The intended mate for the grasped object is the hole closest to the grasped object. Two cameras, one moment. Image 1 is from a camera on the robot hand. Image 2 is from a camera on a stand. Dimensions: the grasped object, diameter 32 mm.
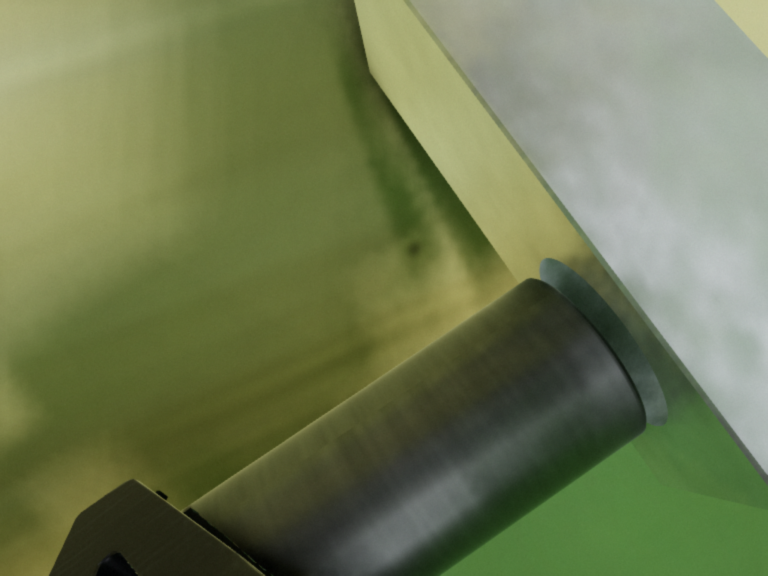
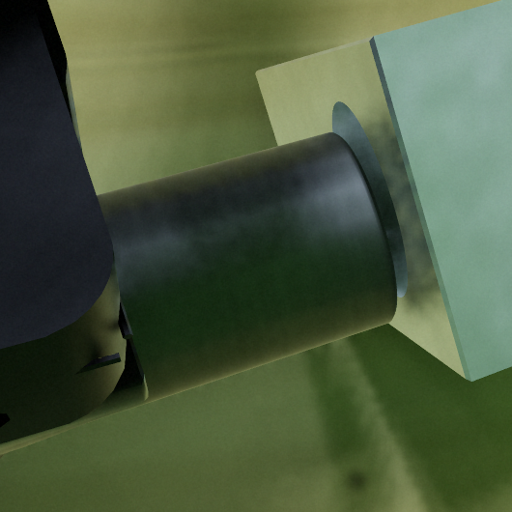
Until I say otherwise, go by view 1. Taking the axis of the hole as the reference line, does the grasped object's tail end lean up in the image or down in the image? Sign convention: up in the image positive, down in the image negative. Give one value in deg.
-2

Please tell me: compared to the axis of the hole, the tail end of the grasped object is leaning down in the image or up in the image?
down

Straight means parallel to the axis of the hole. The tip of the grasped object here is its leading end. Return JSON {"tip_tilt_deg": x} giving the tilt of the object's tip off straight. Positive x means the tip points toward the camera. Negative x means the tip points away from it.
{"tip_tilt_deg": -2}

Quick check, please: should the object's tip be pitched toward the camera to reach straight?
Yes

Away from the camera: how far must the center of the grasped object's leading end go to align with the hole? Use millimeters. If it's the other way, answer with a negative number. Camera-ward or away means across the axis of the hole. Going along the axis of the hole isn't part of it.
-4

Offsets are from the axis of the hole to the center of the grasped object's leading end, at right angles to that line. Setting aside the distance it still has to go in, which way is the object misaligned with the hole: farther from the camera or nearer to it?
Farther

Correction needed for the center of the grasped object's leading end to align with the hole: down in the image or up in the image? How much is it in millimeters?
0 mm
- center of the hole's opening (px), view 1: x=598, y=341
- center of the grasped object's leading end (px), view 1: x=582, y=353
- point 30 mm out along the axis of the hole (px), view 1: x=447, y=437
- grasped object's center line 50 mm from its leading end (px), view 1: x=340, y=519
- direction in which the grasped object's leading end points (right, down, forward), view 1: [0.83, -0.55, 0.07]
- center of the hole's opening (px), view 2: x=368, y=200
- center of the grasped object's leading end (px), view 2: x=361, y=227
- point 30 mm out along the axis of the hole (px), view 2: x=186, y=259
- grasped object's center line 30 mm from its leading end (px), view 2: x=177, y=283
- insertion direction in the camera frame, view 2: [0.91, -0.32, 0.26]
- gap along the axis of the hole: 2 mm
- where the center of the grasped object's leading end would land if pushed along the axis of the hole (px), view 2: x=375, y=223
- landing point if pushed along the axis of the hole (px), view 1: x=594, y=345

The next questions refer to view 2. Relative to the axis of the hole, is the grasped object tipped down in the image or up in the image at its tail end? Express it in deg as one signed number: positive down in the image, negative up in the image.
-1

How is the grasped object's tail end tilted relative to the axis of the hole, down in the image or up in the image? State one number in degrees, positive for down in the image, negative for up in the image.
-1
